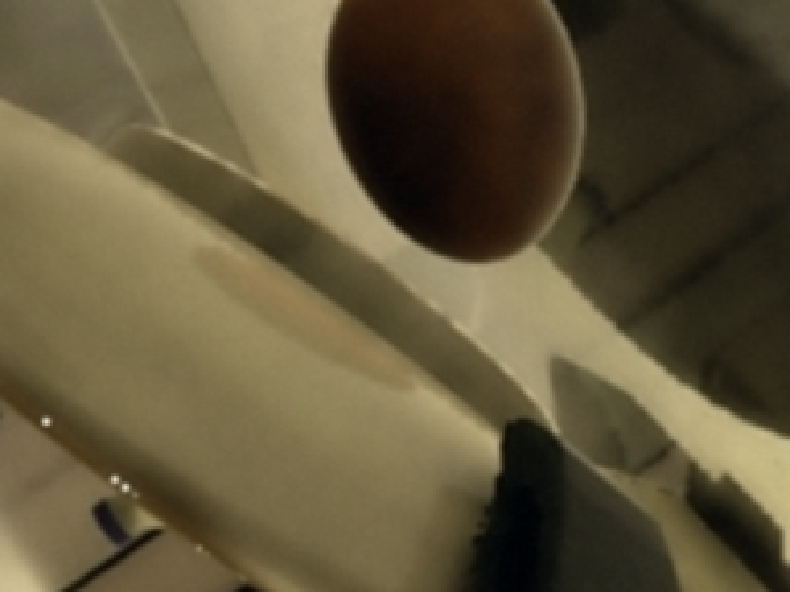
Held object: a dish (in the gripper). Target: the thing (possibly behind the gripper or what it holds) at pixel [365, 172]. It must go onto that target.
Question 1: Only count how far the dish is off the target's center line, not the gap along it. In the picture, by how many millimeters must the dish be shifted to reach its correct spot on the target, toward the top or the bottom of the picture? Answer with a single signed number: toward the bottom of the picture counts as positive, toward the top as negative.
-14.8 mm
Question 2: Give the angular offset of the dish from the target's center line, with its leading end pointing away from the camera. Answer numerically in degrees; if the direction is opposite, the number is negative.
2
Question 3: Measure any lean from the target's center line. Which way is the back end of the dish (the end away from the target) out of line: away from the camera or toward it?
Toward it
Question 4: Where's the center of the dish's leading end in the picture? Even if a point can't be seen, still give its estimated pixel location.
[341, 295]
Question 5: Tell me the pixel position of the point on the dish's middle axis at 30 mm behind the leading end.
[230, 446]
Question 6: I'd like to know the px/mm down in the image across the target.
6.0
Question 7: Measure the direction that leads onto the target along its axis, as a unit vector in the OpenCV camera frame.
[0.82, -0.56, 0.14]
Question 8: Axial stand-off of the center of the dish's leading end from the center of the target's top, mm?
14.8 mm
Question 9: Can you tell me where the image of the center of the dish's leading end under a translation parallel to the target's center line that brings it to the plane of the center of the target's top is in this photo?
[415, 246]
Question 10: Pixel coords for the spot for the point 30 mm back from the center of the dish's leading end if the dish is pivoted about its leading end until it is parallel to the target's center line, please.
[186, 400]
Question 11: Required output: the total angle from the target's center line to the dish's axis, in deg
20 deg
